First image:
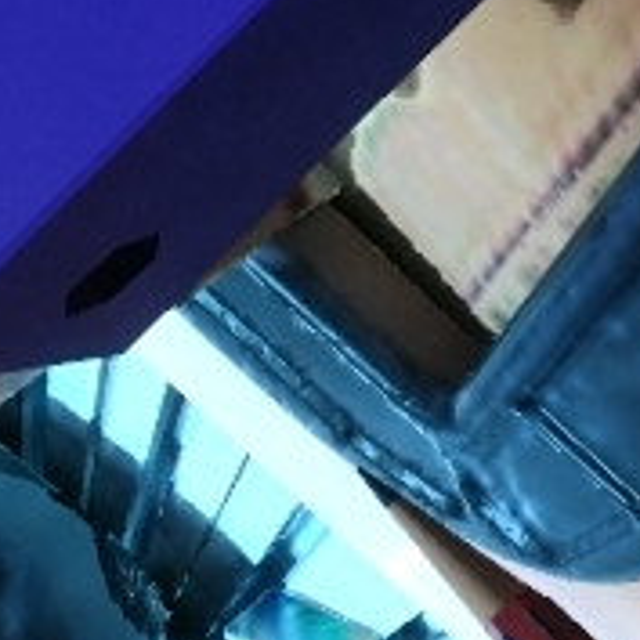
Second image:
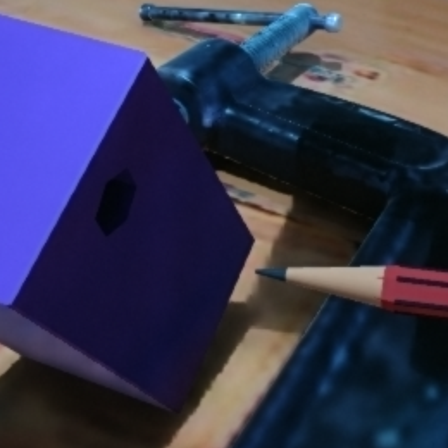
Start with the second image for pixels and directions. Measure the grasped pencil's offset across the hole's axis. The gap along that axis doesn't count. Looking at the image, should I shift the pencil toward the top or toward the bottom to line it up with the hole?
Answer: Shift it toward the top of the image.

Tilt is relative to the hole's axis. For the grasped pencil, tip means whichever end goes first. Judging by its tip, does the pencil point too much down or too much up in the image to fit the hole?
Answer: down

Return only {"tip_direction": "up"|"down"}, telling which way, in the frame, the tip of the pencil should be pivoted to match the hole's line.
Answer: {"tip_direction": "up"}

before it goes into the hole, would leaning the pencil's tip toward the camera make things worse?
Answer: yes

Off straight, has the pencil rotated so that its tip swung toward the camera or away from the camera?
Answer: Toward the camera

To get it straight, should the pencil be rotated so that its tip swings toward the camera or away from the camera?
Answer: Away from the camera
